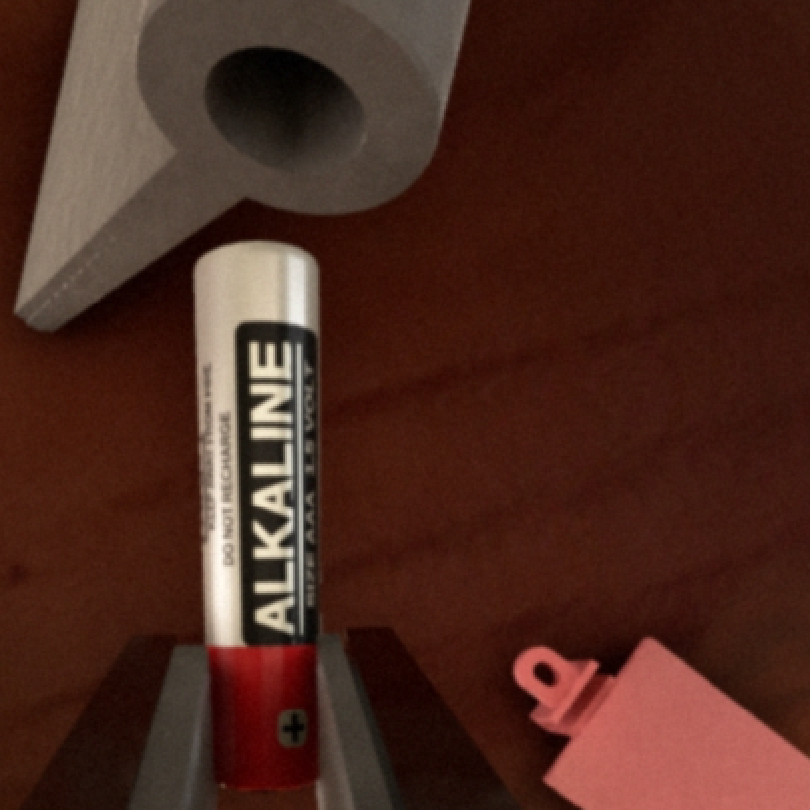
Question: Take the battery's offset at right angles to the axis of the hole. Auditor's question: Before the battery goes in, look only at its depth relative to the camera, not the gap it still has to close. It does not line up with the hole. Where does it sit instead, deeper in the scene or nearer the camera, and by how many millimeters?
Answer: Deeper in the scene, 2.6 mm
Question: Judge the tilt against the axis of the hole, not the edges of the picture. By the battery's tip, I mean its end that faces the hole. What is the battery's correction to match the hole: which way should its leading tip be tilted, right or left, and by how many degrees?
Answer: Right, 15 degrees
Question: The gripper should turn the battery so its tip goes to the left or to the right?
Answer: So the tip goes to the right.
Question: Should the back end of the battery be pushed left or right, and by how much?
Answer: Left, 15°
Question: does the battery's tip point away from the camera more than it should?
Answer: no
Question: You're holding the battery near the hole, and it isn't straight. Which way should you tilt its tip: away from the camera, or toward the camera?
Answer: away
